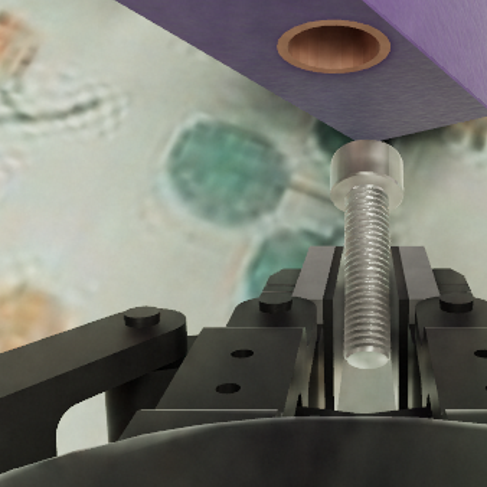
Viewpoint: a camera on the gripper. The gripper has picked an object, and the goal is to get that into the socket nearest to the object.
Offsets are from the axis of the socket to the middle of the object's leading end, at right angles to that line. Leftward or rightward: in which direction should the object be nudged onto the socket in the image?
Leftward
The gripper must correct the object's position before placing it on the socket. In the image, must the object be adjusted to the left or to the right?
To the left
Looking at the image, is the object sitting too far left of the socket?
No
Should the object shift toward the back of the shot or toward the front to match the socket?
Toward the front
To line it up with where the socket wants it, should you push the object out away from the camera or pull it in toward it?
Pull in
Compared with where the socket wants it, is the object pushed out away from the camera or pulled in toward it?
Pushed out
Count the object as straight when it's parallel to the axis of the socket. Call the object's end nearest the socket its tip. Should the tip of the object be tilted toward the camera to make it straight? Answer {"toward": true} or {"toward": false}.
{"toward": true}
